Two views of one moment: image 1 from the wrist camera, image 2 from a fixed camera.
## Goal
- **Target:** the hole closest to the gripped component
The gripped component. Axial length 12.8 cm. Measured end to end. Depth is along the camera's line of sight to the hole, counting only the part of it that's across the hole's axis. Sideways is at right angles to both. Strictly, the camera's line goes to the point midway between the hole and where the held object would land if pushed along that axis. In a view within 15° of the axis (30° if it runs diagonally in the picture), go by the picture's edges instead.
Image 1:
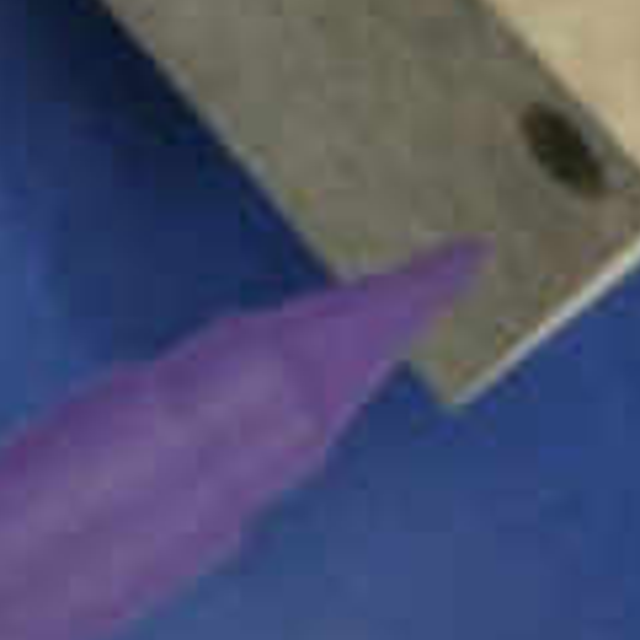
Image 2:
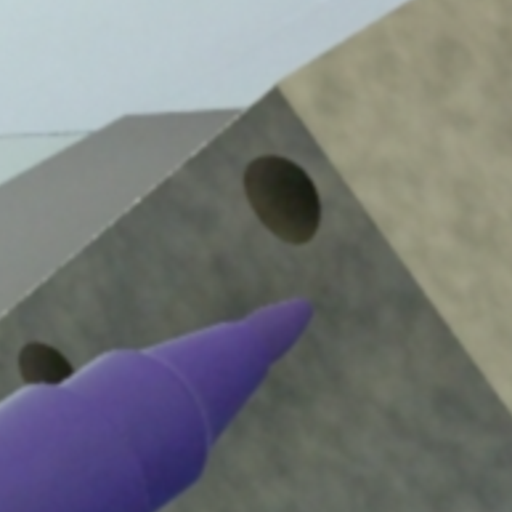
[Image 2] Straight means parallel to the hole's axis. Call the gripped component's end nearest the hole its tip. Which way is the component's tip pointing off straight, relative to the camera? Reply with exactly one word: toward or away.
toward
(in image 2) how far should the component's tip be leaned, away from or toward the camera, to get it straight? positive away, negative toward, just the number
+4°
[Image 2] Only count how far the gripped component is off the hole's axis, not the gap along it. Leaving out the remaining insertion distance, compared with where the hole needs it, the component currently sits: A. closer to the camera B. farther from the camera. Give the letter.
A
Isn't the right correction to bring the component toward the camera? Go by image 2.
No
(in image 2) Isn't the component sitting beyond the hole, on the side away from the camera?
No
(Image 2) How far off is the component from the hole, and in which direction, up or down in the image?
8.8 mm down
